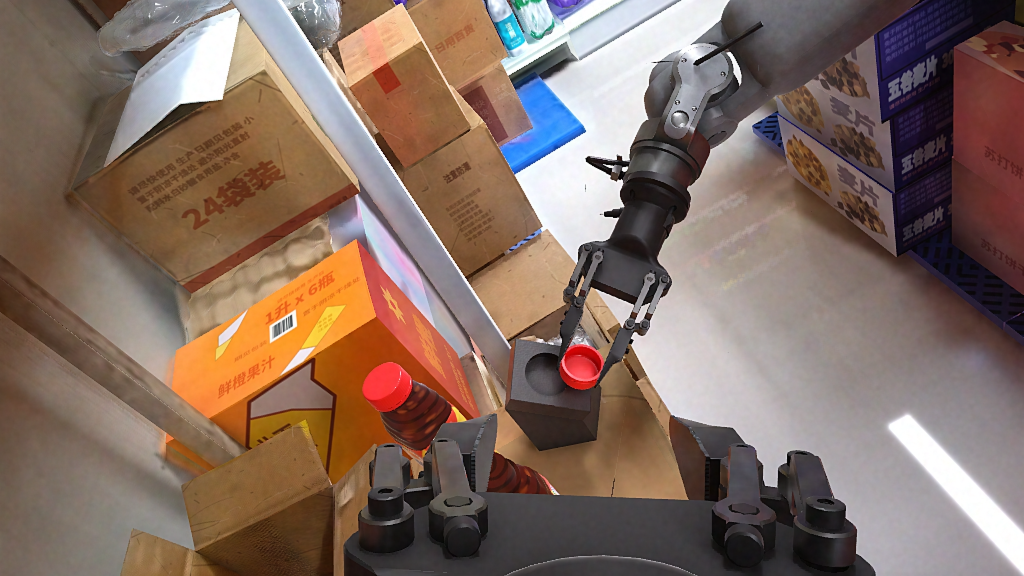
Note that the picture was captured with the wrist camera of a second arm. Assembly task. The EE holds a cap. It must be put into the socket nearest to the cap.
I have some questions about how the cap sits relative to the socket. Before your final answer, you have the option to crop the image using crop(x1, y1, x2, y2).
crop(510, 280, 670, 440)
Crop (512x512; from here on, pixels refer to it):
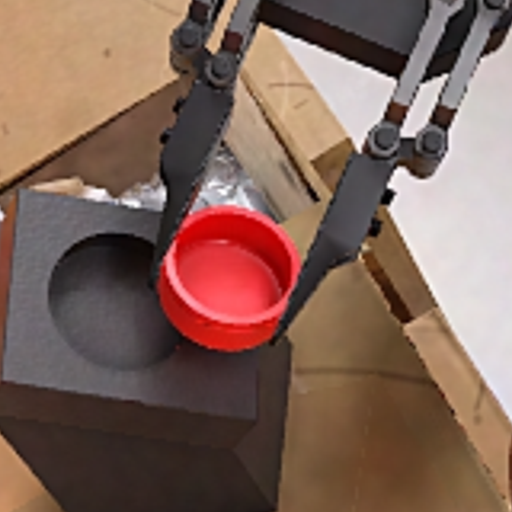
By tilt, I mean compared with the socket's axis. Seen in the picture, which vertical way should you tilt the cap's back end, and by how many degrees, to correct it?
Down, 8°
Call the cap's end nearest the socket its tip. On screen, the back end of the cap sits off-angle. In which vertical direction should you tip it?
Down
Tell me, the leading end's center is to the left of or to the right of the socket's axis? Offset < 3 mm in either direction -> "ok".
right
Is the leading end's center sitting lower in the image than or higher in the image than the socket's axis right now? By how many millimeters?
3.4 mm lower
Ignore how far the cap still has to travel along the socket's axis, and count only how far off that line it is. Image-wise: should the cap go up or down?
Up
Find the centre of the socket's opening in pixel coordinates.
(120, 300)
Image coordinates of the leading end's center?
(222, 294)
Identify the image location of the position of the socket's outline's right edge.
(191, 305)
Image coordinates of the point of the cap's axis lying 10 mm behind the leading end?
(228, 277)
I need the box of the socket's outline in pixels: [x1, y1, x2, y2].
[47, 232, 191, 371]
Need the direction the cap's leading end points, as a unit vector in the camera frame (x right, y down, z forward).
[-0.09, 0.60, 0.80]
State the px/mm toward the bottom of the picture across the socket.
3.1
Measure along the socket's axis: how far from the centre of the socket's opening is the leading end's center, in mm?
18.5 mm
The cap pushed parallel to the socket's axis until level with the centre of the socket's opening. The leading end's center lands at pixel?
(206, 317)
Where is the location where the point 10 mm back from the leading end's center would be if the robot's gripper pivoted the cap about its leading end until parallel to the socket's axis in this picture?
(232, 282)
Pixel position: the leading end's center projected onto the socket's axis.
(134, 277)
